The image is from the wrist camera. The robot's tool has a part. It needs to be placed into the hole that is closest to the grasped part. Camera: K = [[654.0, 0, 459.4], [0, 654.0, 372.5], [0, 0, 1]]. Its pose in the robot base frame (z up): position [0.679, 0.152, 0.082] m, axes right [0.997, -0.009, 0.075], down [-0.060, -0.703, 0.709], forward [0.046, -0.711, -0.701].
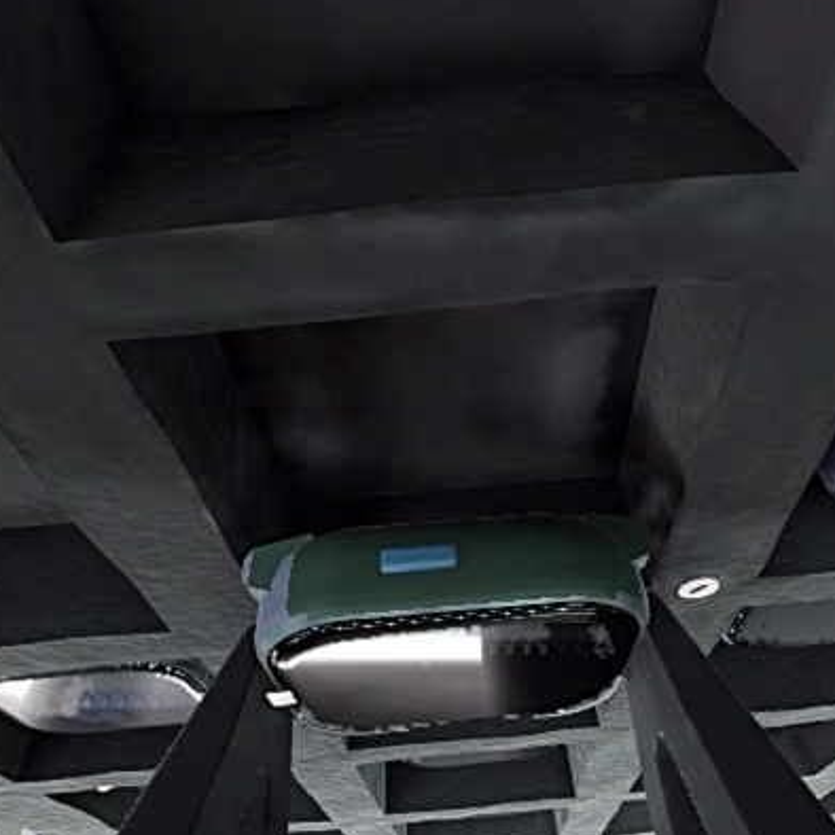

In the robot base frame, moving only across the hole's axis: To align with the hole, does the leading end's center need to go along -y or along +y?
+y

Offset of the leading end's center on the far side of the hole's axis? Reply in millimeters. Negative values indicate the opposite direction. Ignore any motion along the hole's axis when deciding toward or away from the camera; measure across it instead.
16.0

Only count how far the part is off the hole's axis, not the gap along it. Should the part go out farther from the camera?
No

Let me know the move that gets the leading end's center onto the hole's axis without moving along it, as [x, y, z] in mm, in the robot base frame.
[0.7, 16.0, 0.0]

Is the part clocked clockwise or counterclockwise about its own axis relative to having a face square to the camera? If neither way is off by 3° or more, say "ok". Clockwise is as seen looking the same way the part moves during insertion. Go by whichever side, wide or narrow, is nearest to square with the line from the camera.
ok

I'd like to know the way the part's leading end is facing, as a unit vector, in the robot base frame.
[-0.01, 0.01, -1.00]

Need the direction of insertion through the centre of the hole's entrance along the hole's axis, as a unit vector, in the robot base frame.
[0.00, 0.00, -1.00]

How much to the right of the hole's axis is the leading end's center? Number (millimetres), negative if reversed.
-1.0

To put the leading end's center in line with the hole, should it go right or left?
right

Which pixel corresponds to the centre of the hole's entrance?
(451, 493)

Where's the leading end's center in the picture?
(449, 572)

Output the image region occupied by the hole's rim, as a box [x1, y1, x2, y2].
[97, 273, 759, 622]

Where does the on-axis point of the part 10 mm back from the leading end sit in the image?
(455, 646)

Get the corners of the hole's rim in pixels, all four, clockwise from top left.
(97, 332), (759, 273), (653, 585), (272, 622)

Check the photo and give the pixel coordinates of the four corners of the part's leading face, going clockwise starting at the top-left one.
(282, 522), (607, 497), (575, 610), (324, 632)

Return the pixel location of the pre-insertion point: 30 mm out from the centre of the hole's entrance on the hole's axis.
(474, 778)

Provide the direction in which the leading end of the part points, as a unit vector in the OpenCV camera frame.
[-0.08, -0.72, 0.69]

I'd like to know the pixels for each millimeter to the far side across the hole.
4.7

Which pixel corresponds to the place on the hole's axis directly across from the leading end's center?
(452, 506)

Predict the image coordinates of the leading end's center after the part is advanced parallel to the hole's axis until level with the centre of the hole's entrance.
(448, 560)
